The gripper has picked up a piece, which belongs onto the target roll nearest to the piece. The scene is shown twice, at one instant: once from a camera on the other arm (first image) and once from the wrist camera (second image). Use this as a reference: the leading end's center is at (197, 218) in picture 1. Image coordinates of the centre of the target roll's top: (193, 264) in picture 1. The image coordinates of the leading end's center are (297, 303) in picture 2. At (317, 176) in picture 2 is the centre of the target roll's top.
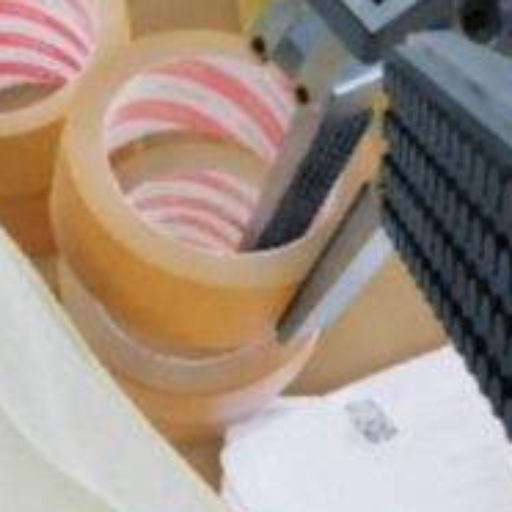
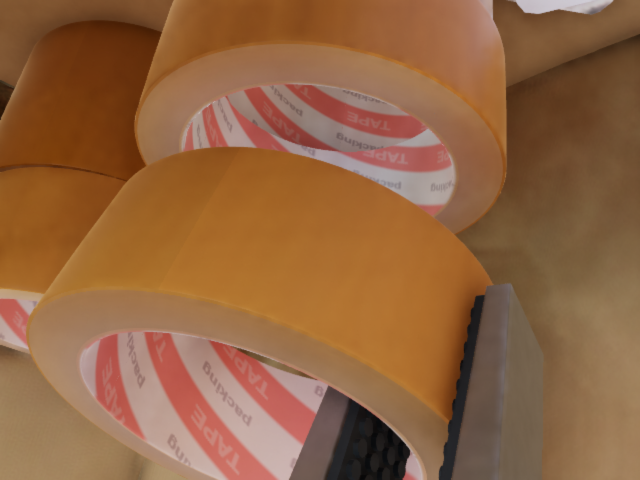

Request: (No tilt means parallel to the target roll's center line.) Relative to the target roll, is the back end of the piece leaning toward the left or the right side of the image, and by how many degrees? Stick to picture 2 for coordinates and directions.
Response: Toward the left side, 11 degrees
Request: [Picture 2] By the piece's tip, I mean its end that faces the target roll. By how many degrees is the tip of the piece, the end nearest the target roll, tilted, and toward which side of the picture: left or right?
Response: 11° to the right
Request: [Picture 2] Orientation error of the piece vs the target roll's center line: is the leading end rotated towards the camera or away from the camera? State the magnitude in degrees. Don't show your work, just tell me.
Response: away, 13°
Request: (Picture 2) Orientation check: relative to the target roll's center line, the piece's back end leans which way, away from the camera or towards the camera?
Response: towards
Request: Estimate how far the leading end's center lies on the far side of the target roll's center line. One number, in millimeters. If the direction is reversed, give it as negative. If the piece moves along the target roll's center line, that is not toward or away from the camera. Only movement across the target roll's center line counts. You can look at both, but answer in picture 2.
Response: -1
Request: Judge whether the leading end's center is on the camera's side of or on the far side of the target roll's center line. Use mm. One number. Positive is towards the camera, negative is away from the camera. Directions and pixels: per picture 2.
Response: 1
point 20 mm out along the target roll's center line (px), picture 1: (193, 241)
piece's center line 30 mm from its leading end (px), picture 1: (219, 162)
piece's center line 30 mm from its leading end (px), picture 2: (254, 412)
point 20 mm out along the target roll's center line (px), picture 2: (307, 239)
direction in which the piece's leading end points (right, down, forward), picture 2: [0.29, -0.73, 0.62]
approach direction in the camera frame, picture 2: [0.13, -0.89, 0.45]
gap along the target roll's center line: 39 mm
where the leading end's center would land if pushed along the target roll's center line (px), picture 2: (317, 173)
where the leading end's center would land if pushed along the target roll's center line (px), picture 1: (197, 264)
